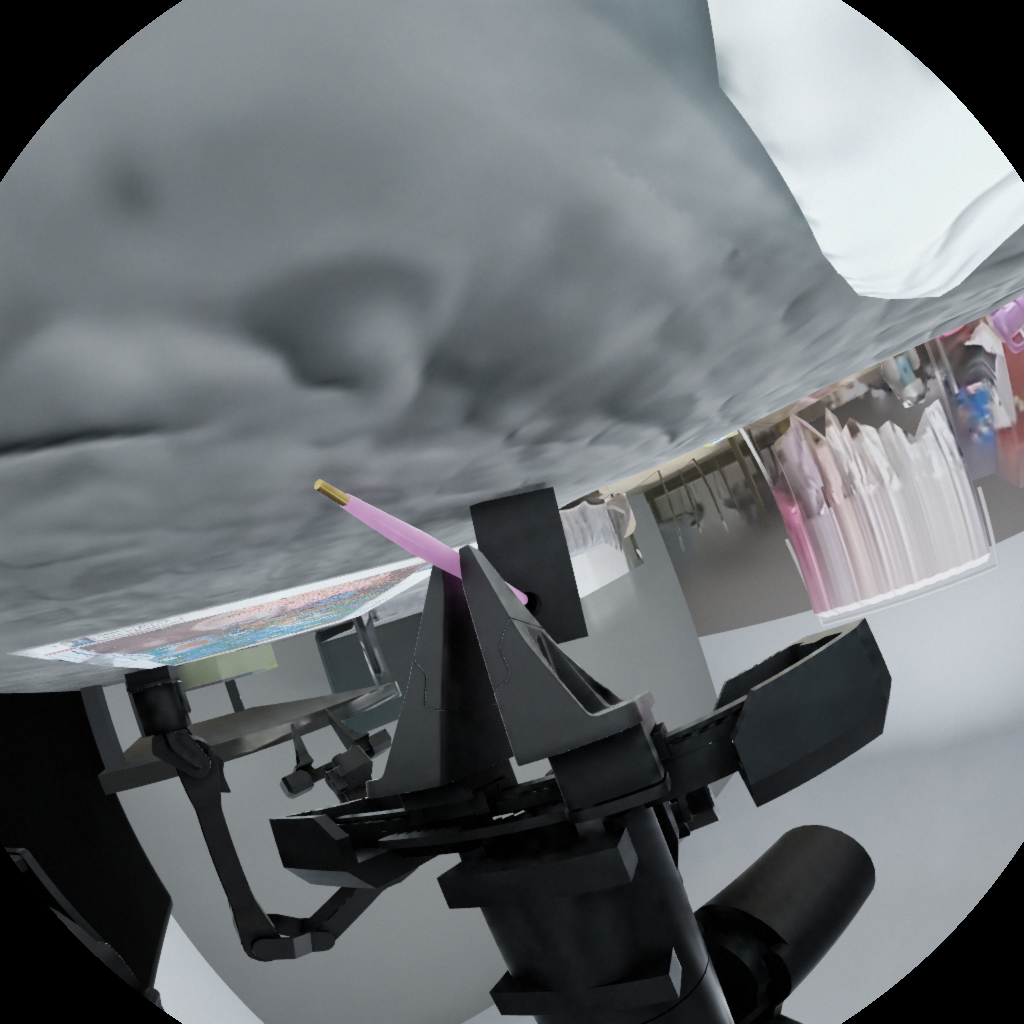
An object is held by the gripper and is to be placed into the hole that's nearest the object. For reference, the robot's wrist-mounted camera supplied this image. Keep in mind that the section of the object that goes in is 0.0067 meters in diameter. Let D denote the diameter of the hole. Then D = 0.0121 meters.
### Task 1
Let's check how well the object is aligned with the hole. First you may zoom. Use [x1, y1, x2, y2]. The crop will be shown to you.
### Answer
[470, 550, 570, 650]
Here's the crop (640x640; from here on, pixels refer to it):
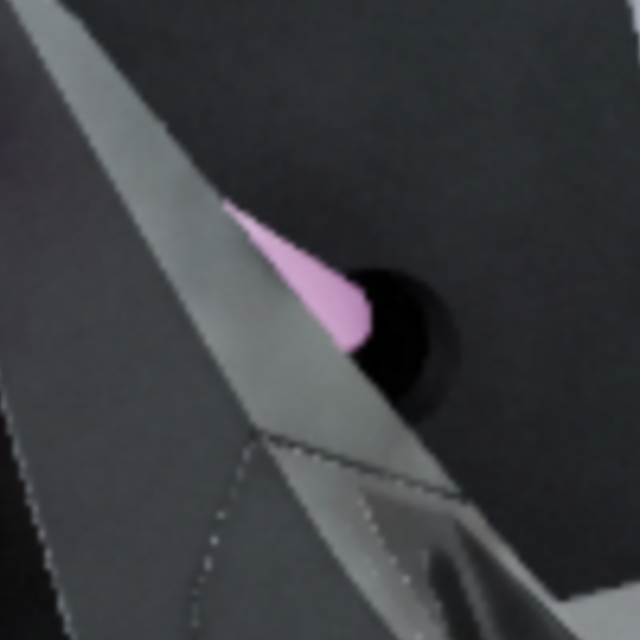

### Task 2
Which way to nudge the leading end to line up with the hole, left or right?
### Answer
Right

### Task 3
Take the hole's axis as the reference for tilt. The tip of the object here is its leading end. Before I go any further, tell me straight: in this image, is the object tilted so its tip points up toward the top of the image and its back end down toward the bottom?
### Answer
No

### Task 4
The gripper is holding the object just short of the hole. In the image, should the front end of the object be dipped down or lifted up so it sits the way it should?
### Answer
up

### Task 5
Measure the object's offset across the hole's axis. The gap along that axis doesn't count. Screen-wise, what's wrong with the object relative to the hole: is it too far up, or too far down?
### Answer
It's too far up on the screen.

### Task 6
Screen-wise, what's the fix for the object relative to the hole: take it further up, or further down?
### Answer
Take it further down on the screen.

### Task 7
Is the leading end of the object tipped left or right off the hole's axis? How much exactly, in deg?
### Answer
Right, 24°

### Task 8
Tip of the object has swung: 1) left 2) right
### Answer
2

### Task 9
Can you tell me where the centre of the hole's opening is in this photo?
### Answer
(377, 351)

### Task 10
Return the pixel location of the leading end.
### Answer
(339, 320)

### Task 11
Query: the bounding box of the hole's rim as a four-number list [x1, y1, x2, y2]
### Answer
[293, 268, 460, 434]

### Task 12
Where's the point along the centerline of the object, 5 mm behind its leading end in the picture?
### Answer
(312, 306)

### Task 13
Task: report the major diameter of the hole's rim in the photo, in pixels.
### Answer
168 px

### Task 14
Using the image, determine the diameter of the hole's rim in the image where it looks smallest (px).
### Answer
165 px

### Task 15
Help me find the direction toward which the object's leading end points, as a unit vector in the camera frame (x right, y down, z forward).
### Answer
[0.40, 0.38, 0.84]

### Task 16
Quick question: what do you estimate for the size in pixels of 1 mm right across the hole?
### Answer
14.0

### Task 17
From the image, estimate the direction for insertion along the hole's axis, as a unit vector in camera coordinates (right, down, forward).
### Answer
[-0.02, 0.19, 0.98]

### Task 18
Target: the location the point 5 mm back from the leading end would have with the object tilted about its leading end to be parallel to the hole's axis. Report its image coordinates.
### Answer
(342, 321)

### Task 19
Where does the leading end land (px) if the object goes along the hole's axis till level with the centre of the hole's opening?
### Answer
(337, 319)

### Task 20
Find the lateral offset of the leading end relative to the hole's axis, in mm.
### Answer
3.6 mm
